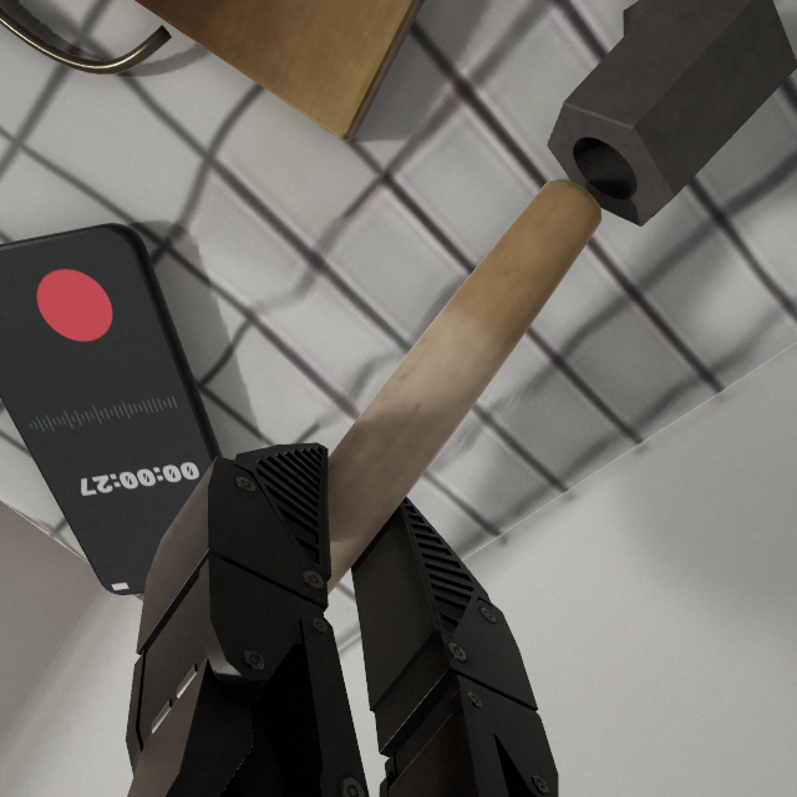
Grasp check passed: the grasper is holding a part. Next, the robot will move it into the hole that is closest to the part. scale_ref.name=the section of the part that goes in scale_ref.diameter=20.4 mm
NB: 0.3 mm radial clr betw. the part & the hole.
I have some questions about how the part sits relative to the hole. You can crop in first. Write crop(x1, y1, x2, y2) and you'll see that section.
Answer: crop(390, 80, 700, 390)
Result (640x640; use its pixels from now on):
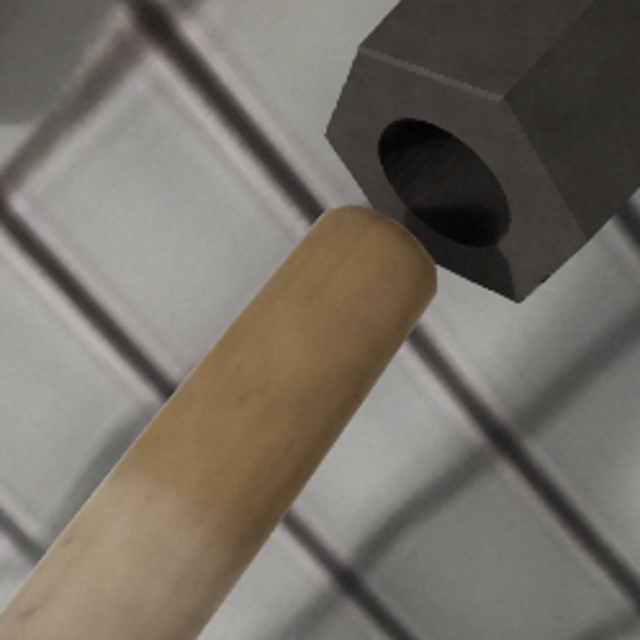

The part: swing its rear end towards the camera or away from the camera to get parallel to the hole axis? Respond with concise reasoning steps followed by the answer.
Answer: If it were straight, the part would be seen about 65° from end-on
It's seen about 74° from end-on
Its rear end leans 74 - 65 = 9° away from the camera, so its leading end points towards the camera
So: towards

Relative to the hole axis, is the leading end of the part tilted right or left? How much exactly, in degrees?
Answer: 6° left
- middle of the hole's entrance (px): (442, 185)
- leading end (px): (393, 235)
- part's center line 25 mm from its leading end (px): (272, 395)
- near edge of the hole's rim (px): (474, 151)
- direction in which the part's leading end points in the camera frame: [0.59, -0.79, -0.19]
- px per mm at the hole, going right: 7.7
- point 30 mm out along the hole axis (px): (281, 357)
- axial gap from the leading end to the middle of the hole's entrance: 8.8 mm
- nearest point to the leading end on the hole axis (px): (394, 236)
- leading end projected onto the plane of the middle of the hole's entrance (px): (441, 184)
